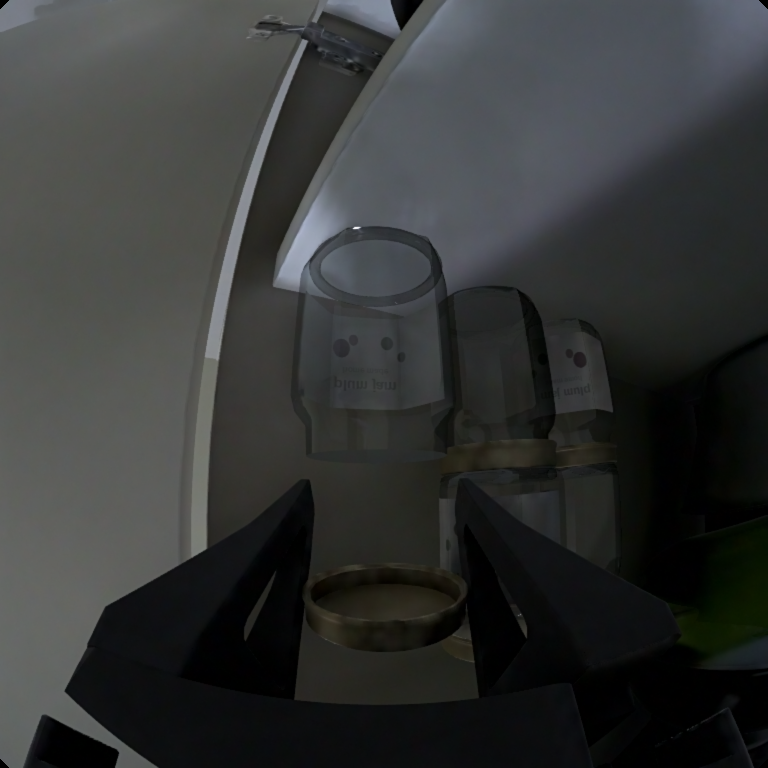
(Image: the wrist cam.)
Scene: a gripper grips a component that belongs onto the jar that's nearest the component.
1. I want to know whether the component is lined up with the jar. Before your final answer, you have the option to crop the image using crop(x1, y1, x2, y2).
crop(250, 400, 550, 700)
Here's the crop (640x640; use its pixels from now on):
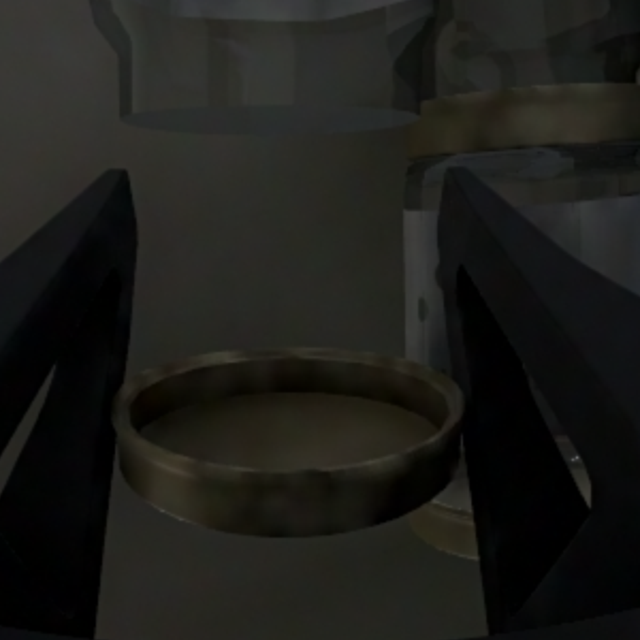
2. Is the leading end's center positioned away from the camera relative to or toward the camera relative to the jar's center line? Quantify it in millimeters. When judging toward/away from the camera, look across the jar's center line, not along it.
Can't tell exactly from this view: somewhere between 11 mm toward and 2 mm away. I'd look again from closer, or from another side.
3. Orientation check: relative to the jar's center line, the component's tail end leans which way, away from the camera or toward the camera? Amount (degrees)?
Away, 6.9 degrees
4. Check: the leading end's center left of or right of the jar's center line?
Right
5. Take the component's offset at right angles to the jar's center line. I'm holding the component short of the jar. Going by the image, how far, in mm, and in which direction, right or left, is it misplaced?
2 mm, right
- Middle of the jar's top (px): (270, 123)
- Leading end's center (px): (288, 397)
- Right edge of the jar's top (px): (420, 121)
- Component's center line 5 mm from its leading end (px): (288, 429)
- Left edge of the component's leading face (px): (113, 392)
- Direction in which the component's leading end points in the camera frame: [-0.01, -0.98, 0.18]
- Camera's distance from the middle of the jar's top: 10.9 cm
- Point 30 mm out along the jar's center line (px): (271, 340)
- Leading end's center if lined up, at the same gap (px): (272, 397)
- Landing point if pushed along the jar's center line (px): (286, 123)
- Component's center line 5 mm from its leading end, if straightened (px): (288, 430)
